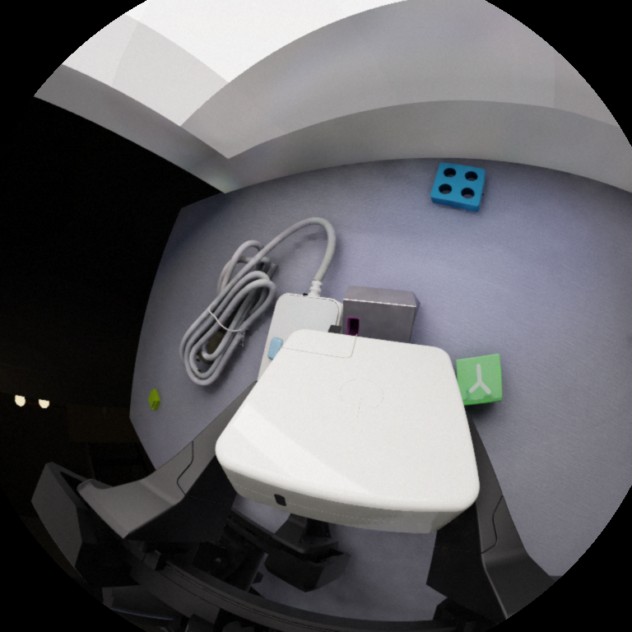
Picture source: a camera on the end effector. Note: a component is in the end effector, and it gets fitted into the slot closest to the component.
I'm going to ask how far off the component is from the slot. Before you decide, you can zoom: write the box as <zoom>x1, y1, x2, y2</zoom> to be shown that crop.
<zoom>270, 250, 440, 420</zoom>
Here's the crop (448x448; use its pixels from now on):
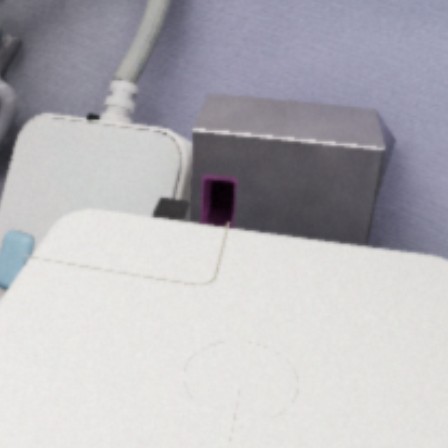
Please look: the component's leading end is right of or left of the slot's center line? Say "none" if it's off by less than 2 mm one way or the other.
left
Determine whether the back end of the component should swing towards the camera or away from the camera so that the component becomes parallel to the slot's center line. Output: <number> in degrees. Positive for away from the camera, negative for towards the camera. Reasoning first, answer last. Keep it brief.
If it were straight, the component would be seen about 33° from end-on
It's seen about 32° from end-on
Its back end leans 33 - 32 = 1° towards the camera, so its leading end points away from the camera
So: 1
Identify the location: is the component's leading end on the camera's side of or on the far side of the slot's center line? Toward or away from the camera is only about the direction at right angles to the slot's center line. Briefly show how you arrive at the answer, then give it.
Leading end at (173, 228), slot at (218, 208)
Gap along the axis ≈ 21.4 mm
Pushed straight in, it lands at (191, 180)
Its miss has a component of 18.0 px towards the camera
Scale that way ≈ 3.7 px/mm
Offset = 18.0 / 3.7 = 4.9 mm
So: camera's side
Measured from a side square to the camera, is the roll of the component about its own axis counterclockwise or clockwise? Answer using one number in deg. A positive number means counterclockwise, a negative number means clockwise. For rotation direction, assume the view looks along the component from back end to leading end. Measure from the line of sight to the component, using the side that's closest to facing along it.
15
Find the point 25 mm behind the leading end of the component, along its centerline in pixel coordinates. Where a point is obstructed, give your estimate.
(145, 299)
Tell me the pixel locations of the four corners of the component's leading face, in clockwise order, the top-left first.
(160, 195), (190, 199), (185, 259), (157, 254)
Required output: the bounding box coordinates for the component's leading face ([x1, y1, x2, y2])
[157, 195, 190, 259]
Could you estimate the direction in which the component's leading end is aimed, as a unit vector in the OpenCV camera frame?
[0.26, -0.43, 0.87]
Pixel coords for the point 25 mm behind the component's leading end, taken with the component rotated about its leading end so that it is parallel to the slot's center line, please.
(144, 301)
